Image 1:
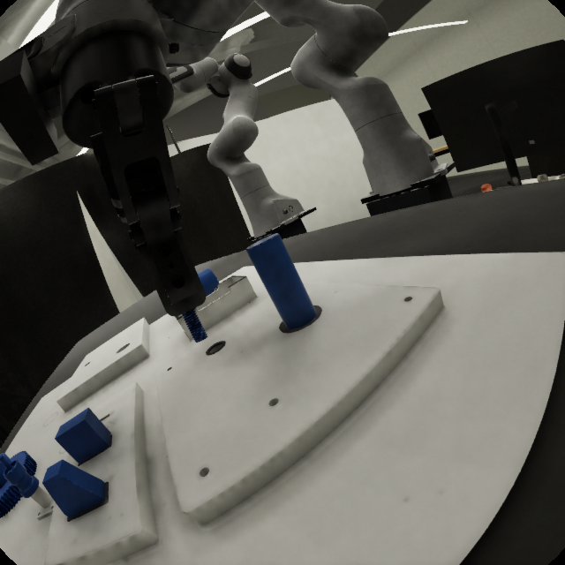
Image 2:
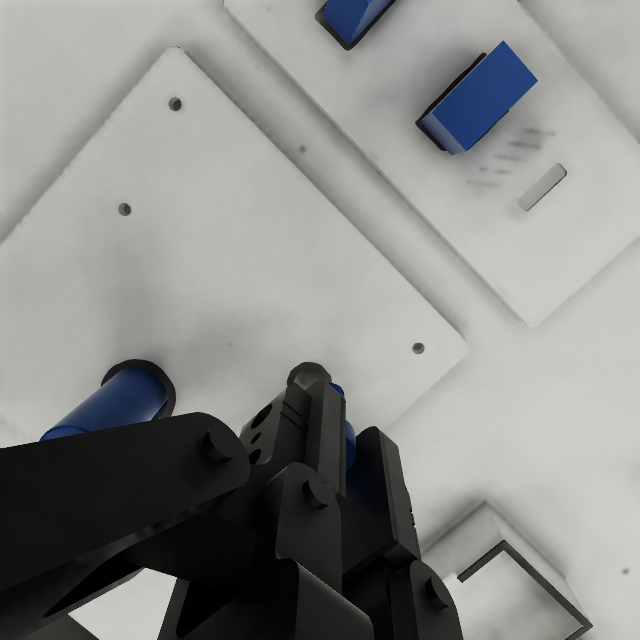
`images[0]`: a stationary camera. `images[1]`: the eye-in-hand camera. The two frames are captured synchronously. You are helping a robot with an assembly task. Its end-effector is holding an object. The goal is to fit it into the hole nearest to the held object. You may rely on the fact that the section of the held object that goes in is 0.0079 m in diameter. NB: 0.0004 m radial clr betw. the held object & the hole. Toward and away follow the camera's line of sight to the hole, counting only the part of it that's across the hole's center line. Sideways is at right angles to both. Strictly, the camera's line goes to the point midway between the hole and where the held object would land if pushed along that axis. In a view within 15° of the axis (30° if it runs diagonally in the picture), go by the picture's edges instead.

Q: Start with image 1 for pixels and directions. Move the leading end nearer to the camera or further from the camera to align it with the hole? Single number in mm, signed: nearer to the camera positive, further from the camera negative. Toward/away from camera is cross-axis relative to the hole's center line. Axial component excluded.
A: 4.2
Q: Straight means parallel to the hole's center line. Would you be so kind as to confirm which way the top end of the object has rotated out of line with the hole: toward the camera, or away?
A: Away
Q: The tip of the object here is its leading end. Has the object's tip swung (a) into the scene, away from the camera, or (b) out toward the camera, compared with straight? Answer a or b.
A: b
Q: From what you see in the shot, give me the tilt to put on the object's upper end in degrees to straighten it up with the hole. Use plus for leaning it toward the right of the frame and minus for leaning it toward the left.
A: -5.6°
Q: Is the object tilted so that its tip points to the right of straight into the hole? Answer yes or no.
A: no
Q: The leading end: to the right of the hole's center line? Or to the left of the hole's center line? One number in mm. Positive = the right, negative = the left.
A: -4.0
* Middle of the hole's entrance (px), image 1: [215, 347]
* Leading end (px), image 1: [201, 339]
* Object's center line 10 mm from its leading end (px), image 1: [193, 322]
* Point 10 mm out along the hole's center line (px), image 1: [206, 332]
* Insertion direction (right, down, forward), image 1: [0.43, 0.86, 0.26]
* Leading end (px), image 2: [329, 394]
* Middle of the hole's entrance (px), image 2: [309, 384]
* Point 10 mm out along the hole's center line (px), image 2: [307, 396]
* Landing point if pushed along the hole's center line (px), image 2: [330, 385]
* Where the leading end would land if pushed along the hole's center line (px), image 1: [208, 349]
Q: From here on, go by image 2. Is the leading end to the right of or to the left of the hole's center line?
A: Right
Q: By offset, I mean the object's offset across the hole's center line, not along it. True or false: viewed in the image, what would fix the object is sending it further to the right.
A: False
